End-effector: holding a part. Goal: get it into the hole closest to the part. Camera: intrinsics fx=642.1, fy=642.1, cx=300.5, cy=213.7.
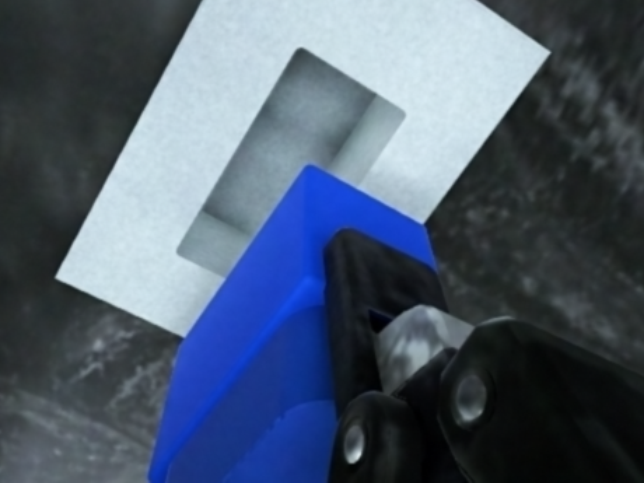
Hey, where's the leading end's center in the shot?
[294, 292]

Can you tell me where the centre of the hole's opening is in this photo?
[287, 185]

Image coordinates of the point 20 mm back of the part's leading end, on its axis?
[291, 353]

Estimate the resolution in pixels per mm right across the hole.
3.8

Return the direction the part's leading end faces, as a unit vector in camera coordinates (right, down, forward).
[0.01, -0.54, 0.84]

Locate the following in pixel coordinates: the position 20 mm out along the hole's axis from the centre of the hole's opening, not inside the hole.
[290, 216]

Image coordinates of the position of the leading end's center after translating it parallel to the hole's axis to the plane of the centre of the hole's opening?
[289, 246]

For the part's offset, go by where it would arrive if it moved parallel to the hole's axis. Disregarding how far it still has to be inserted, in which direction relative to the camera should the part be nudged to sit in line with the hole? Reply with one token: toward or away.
toward

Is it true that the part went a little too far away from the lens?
Yes

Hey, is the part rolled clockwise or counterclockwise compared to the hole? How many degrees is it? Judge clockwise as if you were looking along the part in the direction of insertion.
1 degree counterclockwise

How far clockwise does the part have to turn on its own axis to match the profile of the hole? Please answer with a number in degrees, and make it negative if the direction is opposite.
1

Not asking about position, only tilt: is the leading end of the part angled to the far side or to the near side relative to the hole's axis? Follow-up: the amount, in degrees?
9 degrees to the near side

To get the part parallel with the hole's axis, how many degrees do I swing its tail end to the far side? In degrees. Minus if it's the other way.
-9

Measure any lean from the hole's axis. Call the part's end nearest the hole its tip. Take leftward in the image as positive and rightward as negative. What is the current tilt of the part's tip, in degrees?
-5°

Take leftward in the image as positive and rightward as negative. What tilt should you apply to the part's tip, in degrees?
5°
